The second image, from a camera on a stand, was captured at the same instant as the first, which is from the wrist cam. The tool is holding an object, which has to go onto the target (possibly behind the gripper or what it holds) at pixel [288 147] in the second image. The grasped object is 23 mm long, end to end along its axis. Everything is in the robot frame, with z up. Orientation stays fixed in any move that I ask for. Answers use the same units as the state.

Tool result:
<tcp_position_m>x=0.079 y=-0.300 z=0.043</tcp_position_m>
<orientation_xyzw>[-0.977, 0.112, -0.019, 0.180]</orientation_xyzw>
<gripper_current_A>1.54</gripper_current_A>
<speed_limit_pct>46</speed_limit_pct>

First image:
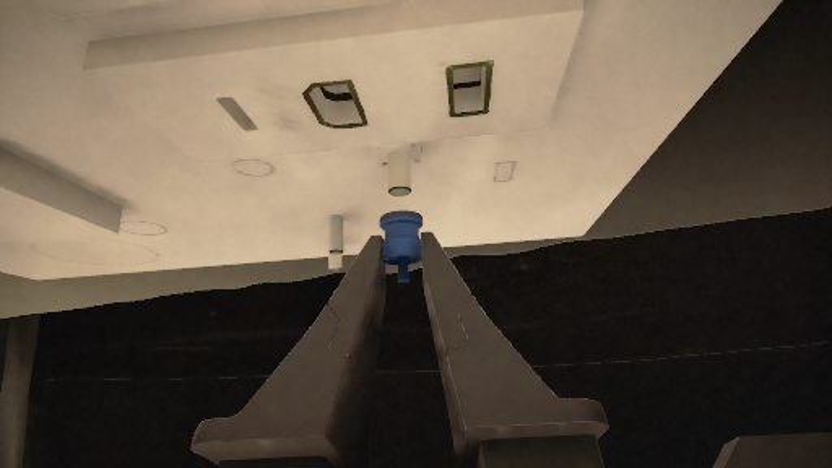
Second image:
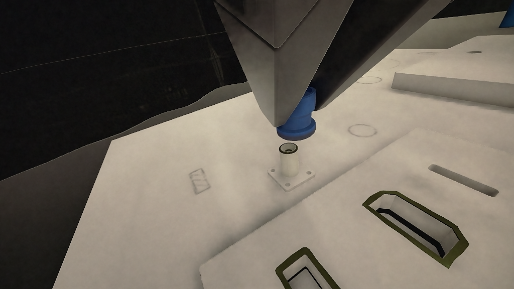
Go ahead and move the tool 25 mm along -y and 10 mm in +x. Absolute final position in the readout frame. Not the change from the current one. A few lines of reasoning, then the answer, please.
Now at x=0.079 y=-0.300 z=0.043
Move by x=0.010 y=-0.025 z=0.000
x: 0.079 + 0.010 = 0.089
y: -0.300 - 0.025 = -0.325
z: 0.043 + 0.000 = 0.043
So: x=0.089 y=-0.325 z=0.043
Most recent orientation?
[-0.977, 0.112, -0.019, 0.180]
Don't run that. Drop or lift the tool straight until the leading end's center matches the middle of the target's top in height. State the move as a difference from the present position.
x=0.000 y=0.000 z=-0.012
